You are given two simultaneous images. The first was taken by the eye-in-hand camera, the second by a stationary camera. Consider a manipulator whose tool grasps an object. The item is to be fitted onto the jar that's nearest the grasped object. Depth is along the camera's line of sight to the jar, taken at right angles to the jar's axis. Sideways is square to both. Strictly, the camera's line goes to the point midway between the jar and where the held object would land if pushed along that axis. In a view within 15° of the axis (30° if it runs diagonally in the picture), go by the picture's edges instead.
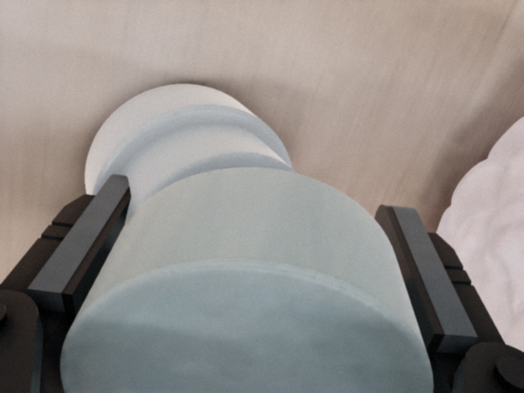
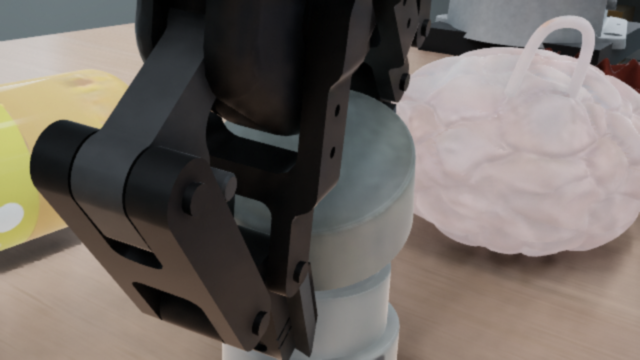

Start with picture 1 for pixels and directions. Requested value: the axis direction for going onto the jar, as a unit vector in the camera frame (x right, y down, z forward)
[-0.40, -0.46, 0.80]

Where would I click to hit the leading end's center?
(254, 291)

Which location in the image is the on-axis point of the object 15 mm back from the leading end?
(248, 358)

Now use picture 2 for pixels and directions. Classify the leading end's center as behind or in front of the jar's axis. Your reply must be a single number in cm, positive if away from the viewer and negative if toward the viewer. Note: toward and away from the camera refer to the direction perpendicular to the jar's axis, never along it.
+0.02

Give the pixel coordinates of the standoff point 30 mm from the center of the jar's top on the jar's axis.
(317, 159)

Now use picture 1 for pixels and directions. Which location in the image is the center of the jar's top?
(226, 247)

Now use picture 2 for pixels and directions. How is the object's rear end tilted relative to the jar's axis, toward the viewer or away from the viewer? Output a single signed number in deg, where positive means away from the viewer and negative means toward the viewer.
-26

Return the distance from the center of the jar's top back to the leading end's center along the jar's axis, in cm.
1.47

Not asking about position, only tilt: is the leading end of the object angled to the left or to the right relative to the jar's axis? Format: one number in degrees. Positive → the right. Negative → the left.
+5

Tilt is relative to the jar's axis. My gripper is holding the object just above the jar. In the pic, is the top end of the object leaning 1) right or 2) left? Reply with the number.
2

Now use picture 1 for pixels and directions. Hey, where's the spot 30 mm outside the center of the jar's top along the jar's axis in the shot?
(289, 350)

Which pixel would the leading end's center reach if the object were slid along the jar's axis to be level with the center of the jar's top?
(227, 248)

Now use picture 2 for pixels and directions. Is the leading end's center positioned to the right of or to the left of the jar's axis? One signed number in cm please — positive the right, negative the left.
+0.03

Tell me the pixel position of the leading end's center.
(315, 211)

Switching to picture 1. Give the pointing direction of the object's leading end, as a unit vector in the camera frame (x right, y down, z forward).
[0.05, -0.53, 0.84]

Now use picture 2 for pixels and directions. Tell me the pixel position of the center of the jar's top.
(313, 259)

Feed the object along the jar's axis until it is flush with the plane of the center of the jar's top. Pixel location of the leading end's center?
(314, 259)
